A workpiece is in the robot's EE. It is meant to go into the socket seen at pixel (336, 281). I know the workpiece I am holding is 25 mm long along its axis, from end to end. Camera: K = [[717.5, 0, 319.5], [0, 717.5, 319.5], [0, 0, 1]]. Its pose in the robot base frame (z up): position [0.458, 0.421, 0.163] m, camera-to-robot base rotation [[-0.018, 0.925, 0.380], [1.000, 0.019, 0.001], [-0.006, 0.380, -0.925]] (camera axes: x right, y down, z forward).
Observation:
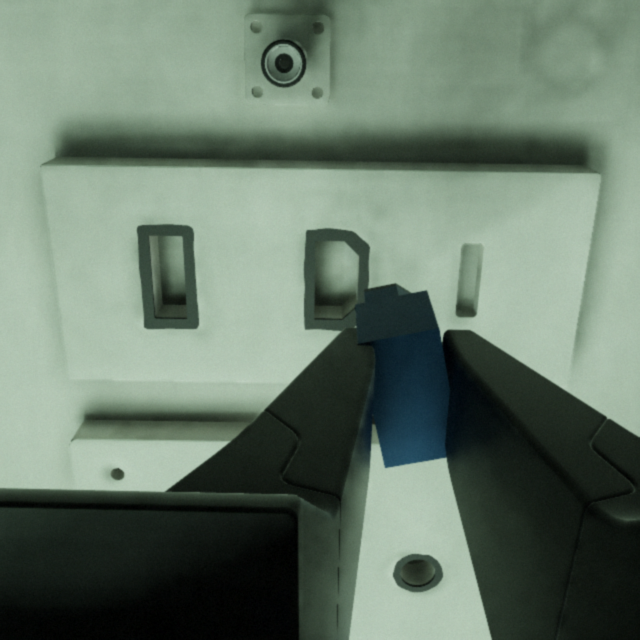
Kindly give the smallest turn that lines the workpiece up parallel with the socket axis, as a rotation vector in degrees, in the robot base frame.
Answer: [-1, -1, 0]

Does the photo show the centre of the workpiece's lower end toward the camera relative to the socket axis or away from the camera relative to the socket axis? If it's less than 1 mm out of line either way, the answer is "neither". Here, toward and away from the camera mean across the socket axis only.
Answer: neither

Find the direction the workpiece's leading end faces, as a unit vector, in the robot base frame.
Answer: [-0.01, 0.02, -1.00]

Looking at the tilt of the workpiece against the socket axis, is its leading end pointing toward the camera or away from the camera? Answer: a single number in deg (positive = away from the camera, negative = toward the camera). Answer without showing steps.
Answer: 0

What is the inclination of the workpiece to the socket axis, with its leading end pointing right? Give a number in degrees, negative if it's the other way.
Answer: 1

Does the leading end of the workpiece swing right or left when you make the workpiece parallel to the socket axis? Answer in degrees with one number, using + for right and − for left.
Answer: -1

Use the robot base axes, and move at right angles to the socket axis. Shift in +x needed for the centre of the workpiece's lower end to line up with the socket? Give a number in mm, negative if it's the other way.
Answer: 2.2

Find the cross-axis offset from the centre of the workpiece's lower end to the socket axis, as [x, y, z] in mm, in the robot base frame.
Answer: [2.2, -10.3, 0.0]

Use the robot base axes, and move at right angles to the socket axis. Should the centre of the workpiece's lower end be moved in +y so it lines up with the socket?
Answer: no

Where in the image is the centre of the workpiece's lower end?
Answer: [397, 330]

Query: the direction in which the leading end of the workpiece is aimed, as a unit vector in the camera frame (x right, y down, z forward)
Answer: [0.03, -0.39, 0.92]

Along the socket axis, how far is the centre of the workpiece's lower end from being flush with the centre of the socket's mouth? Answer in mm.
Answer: 31.7 mm

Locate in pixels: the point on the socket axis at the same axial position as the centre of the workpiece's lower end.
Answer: [339, 340]

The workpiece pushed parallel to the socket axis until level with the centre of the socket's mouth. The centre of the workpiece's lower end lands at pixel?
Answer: [384, 272]
